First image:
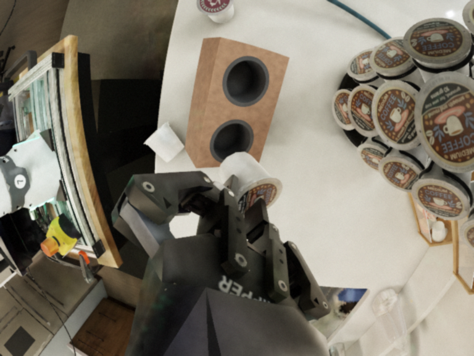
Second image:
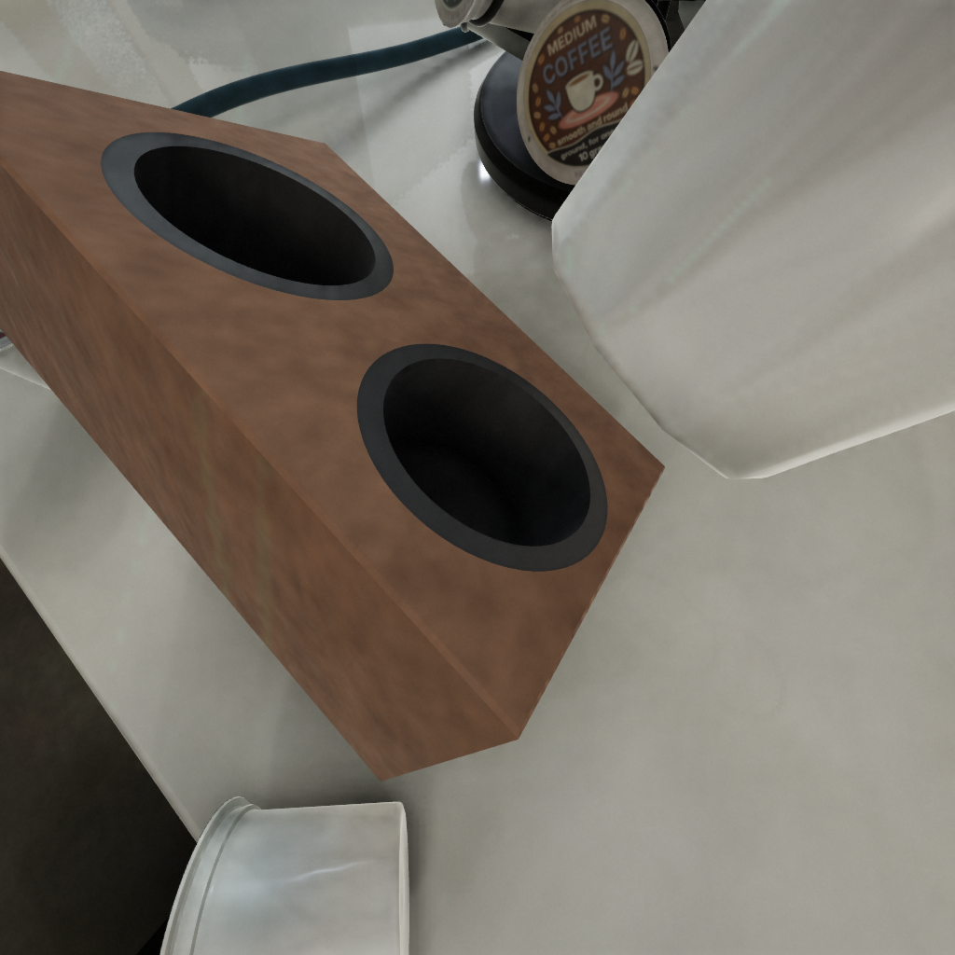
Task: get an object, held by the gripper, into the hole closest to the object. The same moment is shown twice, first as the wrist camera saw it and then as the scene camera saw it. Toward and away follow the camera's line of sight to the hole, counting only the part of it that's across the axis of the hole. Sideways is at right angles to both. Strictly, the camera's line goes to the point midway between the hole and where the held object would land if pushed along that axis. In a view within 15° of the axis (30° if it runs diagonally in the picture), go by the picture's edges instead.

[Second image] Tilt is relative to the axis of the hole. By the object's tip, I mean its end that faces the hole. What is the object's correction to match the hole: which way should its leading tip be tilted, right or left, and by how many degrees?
Right, 9 degrees
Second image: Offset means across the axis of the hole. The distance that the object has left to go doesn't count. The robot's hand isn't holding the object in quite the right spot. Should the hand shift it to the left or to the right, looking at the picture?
It should shift it to the left.
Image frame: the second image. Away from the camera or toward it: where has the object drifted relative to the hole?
Toward it
